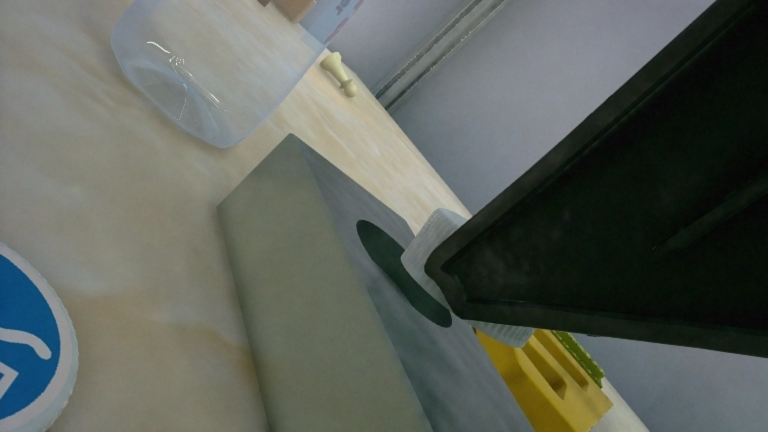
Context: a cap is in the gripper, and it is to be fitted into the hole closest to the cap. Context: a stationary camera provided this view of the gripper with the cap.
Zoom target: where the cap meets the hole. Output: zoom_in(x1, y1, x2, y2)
zoom_in(280, 102, 610, 432)
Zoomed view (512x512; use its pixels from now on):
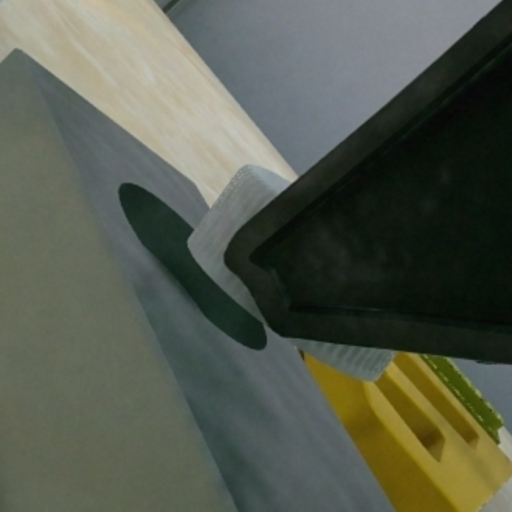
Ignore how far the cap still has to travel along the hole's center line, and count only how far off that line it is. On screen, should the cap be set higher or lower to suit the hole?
higher
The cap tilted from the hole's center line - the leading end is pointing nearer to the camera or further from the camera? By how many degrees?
0°
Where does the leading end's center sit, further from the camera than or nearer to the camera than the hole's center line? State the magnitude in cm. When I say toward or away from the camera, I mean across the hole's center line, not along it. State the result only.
nearer, 0.8 cm
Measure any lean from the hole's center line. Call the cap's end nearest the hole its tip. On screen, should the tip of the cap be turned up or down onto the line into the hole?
up
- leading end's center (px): (282, 304)
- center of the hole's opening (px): (194, 263)
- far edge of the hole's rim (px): (214, 251)
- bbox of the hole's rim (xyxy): [118, 182, 266, 349]
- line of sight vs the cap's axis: 78°
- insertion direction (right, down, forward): [-0.72, 0.66, 0.21]
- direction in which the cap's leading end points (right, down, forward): [-0.55, 0.82, 0.17]
